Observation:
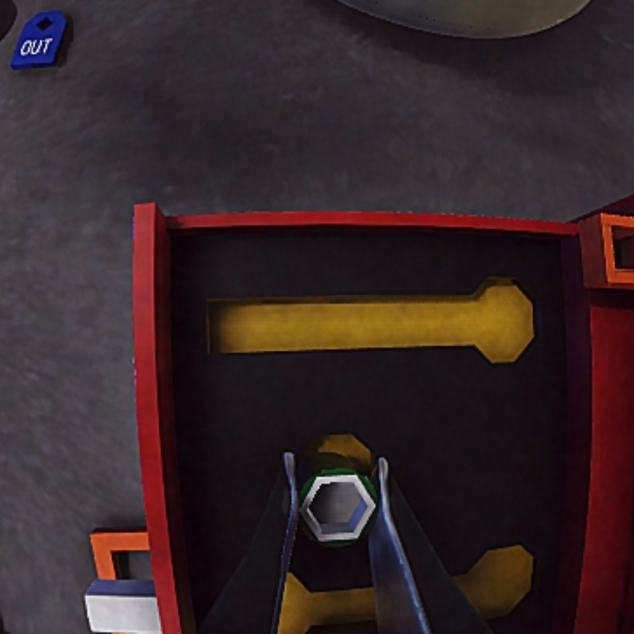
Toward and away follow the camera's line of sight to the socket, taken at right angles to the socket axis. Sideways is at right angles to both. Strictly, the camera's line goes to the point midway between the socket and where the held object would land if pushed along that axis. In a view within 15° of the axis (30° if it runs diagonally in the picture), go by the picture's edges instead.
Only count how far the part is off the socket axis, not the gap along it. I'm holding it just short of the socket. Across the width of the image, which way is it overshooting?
To the left.
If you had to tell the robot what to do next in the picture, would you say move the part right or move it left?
I'd say move it right.
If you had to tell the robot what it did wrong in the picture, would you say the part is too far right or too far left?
I'd say it's too far left.
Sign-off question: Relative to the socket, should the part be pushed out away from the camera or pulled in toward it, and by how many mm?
In toward the camera, 2 mm
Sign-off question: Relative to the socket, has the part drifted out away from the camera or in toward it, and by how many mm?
Out away from the camera, 2 mm
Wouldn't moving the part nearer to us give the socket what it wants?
Yes
